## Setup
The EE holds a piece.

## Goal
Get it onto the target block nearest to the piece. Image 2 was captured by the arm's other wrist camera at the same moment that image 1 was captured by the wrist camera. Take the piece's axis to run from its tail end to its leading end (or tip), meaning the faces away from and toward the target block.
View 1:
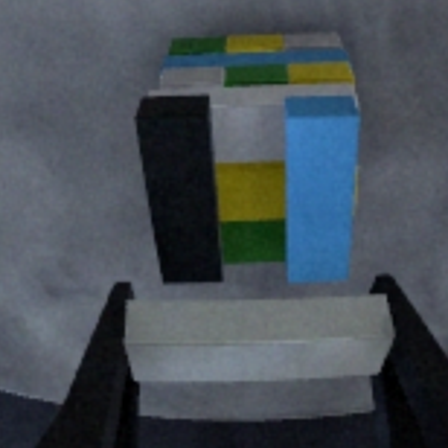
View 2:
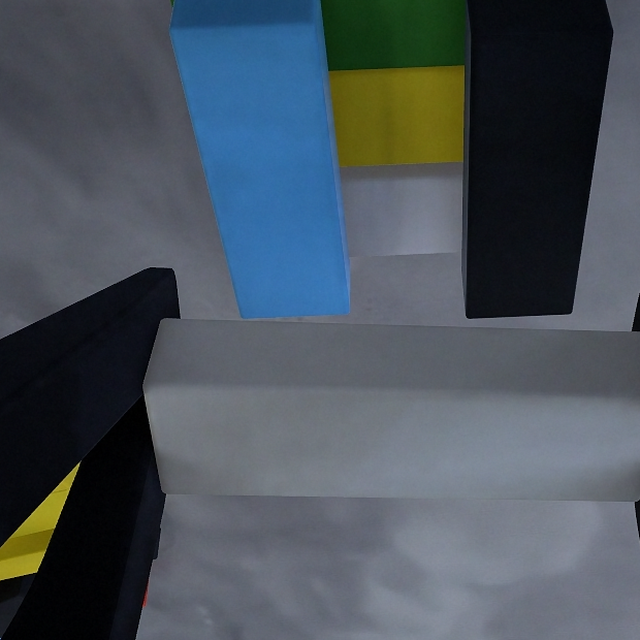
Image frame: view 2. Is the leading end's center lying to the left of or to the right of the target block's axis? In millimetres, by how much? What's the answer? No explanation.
0.3 mm left
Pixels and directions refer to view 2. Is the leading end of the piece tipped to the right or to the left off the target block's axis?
Right
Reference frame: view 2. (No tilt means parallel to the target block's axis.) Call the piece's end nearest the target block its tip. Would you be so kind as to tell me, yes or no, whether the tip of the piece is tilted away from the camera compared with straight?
Yes
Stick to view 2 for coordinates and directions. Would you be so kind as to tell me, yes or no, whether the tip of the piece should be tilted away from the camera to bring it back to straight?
No
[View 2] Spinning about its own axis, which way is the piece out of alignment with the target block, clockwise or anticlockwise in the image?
It's out clockwise.
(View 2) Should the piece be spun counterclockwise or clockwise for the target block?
Counterclockwise
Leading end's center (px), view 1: [256, 319]
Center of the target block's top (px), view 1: [251, 197]
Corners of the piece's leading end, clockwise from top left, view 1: [126, 298], [386, 292], [371, 334], [136, 340]
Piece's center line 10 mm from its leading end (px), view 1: [260, 362]
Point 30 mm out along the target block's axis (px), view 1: [254, 279]
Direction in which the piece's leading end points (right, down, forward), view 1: [-0.10, -0.67, 0.74]
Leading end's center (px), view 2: [407, 379]
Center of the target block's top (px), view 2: [399, 120]
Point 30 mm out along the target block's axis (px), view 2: [406, 290]
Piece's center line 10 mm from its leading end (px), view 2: [407, 447]
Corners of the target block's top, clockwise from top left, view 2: [327, 71], [465, 67], [463, 165], [337, 169]
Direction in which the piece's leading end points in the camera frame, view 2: [-0.03, -0.66, 0.75]
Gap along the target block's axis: 42.3 mm
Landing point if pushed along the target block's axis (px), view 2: [397, 122]
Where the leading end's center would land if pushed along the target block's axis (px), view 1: [252, 196]
